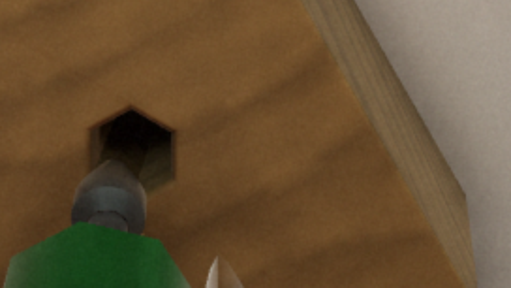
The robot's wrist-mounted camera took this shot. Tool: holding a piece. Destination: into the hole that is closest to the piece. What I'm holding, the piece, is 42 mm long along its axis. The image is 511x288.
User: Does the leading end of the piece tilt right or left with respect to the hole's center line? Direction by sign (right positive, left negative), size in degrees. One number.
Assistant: -7
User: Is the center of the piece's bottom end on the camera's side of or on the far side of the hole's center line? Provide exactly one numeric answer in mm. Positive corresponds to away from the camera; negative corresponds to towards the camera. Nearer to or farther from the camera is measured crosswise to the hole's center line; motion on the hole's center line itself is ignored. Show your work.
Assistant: Leading end at (114, 169), hole at (130, 155)
Gap along the axis ≈ 11.0 mm
Pushed straight in, it lands at (134, 115)
Its miss has a component of 38.5 px towards the camera
Scale that way ≈ 13.72 px/mm
Offset = 38.5 / 13.72 = 2.8 mm
=> -2.8
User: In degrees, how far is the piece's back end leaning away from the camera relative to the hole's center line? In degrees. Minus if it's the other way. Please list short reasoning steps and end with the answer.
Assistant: If it were straight, the piece would be seen about 21° from end-on
It's seen about 29° from end-on
Its back end leans 29 - 21 = 8° away from the camera, so its leading end points towards the camera
=> 8
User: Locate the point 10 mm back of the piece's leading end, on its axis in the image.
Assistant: (103, 253)
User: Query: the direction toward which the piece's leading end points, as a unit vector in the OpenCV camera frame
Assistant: [0.00, -0.30, 0.95]
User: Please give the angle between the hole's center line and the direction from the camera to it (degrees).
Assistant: 20°
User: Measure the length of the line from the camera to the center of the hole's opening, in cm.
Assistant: 14.4 cm
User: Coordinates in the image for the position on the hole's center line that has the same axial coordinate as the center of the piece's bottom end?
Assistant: (110, 212)
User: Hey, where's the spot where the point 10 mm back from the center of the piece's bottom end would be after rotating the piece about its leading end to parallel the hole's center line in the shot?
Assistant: (92, 226)
